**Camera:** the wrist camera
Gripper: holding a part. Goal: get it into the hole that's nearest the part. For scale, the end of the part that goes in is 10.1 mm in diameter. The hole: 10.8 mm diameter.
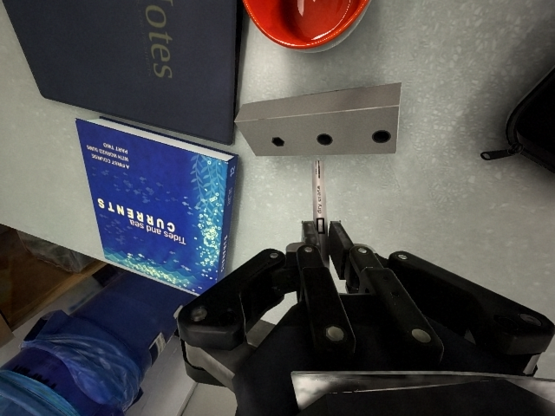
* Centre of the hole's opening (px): (324, 139)
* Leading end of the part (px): (317, 163)
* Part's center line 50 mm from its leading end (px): (320, 223)
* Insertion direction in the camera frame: [0.28, -0.86, 0.42]
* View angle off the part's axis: 58 deg
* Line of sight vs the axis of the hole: 47 deg
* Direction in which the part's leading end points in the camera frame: [0.02, -0.93, 0.36]
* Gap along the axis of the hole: 0.024 m
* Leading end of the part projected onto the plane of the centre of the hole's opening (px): (323, 141)
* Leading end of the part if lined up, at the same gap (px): (318, 162)
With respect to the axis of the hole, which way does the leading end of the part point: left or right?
Left
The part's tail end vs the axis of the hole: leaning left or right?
Right
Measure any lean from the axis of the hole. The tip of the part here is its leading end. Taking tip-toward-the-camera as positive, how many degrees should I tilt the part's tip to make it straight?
-5 degrees
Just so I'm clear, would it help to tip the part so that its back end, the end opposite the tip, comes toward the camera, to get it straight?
Yes
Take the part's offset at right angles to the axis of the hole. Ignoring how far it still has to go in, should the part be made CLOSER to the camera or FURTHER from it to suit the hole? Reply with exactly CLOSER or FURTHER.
CLOSER
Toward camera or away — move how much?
2 mm toward the camera.
